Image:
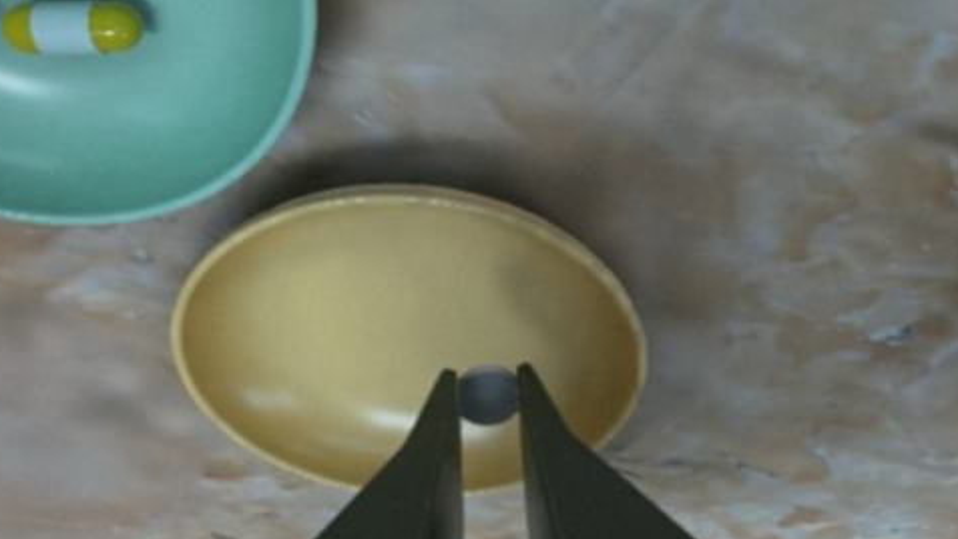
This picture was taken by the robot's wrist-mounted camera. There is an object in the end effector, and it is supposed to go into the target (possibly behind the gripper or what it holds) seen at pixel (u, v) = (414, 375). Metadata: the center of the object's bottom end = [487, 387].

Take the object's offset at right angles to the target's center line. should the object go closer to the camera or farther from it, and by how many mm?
farther from the camera, 14.7 mm
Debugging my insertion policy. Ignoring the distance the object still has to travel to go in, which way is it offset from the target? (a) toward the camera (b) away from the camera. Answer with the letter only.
a
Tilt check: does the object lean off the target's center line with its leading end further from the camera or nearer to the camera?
Further
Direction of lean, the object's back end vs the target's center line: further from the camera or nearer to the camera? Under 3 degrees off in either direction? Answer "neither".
Nearer
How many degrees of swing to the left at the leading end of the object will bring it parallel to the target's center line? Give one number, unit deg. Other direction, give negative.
-3
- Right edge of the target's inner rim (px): [633, 392]
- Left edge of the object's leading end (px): [453, 385]
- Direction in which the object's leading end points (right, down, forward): [-0.09, -0.47, 0.88]
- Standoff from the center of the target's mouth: 12.9 mm
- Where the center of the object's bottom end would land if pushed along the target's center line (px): [490, 335]
